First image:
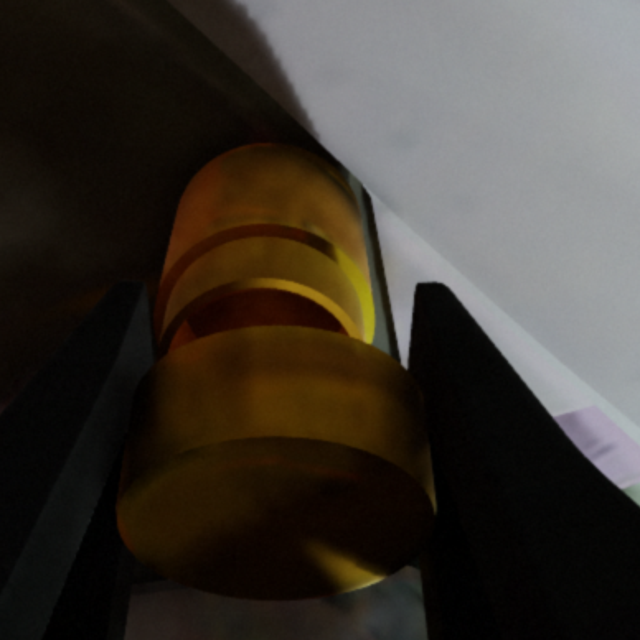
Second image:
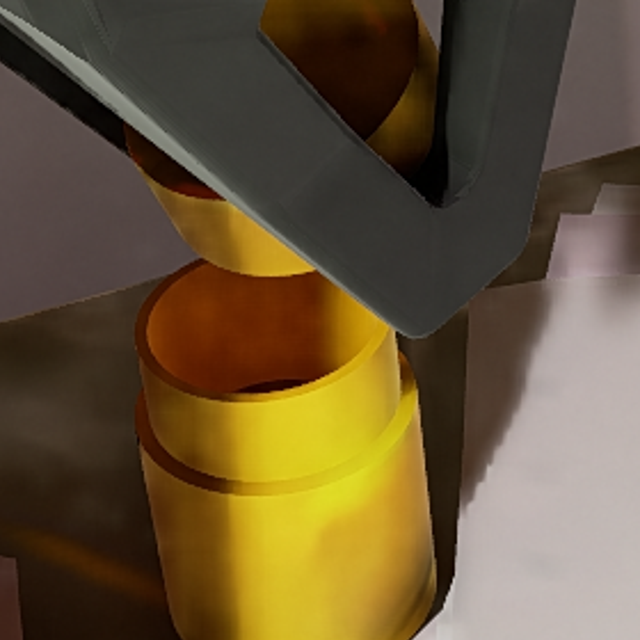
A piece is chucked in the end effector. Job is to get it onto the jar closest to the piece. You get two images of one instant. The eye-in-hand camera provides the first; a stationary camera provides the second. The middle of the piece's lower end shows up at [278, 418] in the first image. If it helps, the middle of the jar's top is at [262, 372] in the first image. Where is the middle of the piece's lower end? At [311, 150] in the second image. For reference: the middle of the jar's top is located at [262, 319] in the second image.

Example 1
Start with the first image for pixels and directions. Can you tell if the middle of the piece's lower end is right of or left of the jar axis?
right
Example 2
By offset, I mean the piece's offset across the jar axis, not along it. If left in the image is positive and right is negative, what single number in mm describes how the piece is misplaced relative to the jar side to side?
-1.9 mm
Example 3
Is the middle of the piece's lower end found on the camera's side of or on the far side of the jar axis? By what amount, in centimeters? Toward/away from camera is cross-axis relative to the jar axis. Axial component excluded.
camera's side, 0.67 cm
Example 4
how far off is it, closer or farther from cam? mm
closer, 6.7 mm
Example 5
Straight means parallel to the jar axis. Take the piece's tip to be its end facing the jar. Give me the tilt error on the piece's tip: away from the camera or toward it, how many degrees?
Toward the camera, 19.5°
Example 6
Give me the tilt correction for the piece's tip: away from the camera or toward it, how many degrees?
Away from the camera, 19.5°
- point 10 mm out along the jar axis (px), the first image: [259, 429]
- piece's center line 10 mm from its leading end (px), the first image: [276, 517]
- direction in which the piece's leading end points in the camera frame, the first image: [-0.01, -0.60, 0.80]
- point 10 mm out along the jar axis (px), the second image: [250, 234]
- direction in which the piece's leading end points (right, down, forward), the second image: [0.41, 0.56, 0.72]
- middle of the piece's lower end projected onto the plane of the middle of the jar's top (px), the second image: [330, 295]
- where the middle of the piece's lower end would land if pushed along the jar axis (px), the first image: [280, 321]
